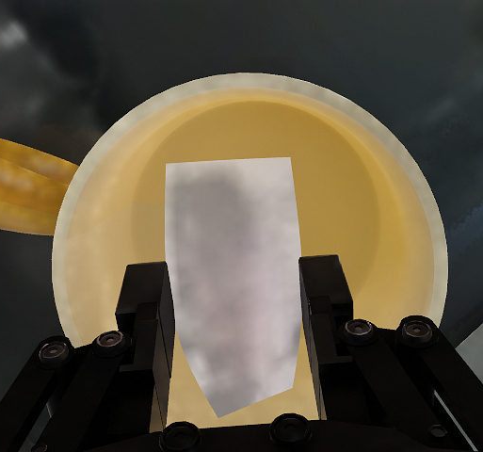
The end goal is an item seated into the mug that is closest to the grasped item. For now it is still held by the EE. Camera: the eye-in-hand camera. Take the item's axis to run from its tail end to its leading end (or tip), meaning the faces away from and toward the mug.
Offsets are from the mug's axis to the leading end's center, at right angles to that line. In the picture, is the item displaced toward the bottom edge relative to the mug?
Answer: Yes

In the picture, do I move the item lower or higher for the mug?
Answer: Move it higher in the picture.

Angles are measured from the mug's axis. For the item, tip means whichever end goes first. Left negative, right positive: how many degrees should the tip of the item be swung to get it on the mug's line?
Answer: 2°

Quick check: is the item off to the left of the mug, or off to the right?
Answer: It's off to the left.

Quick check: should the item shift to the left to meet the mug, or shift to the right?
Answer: It should shift to the right.

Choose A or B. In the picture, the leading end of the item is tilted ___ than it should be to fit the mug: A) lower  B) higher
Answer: A
